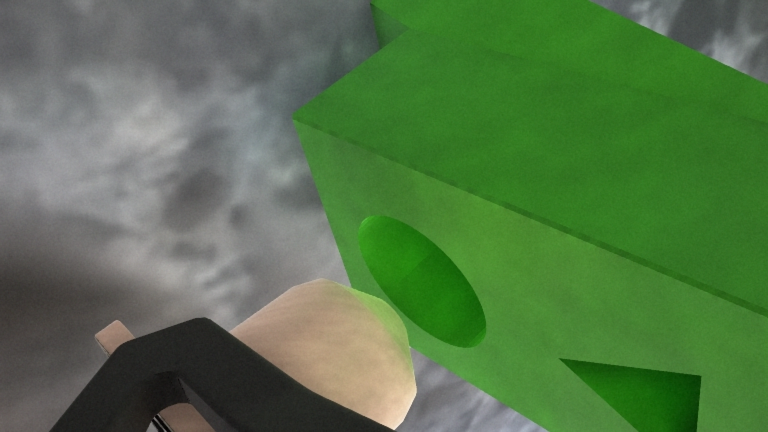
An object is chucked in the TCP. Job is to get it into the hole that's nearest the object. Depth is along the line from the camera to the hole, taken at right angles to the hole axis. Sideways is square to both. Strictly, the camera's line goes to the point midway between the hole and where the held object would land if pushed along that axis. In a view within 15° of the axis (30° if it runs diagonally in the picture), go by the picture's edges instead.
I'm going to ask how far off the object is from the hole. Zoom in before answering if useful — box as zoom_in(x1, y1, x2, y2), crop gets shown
zoom_in(280, 102, 610, 432)
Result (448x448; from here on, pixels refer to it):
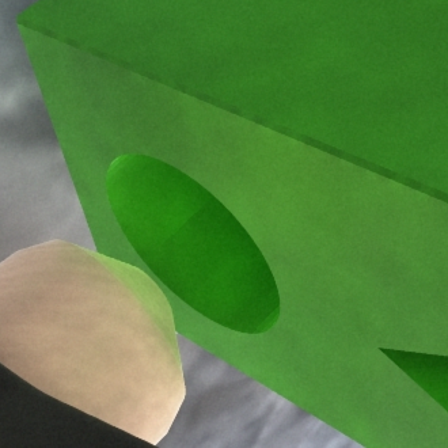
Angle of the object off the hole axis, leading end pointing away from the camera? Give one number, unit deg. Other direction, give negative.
-3
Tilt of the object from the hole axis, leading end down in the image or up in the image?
Down
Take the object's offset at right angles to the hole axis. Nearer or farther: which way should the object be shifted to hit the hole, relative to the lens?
Farther
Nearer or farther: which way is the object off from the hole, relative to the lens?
Nearer
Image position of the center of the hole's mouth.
(188, 246)
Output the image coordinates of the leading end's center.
(148, 292)
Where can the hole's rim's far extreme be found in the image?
(157, 277)
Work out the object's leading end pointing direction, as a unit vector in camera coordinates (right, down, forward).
[0.73, -0.56, 0.40]
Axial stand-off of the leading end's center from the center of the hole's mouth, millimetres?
11 mm
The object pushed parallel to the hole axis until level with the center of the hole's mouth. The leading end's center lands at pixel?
(201, 242)
